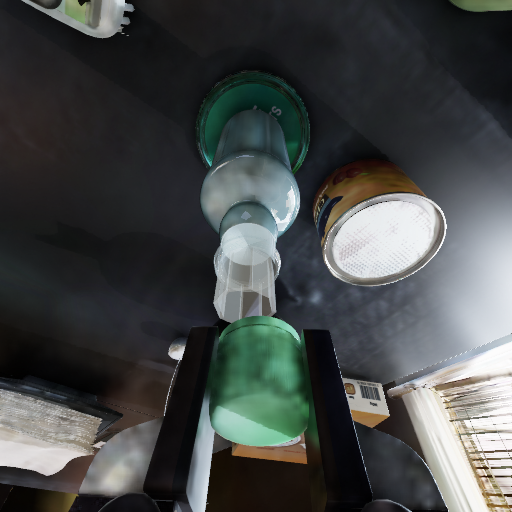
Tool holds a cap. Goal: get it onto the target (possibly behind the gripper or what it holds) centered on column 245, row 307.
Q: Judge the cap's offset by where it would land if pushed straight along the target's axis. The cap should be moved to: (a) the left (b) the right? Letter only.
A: a
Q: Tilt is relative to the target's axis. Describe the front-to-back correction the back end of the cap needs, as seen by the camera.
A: Leaning away from the camera
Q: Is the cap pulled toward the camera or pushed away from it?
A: pushed
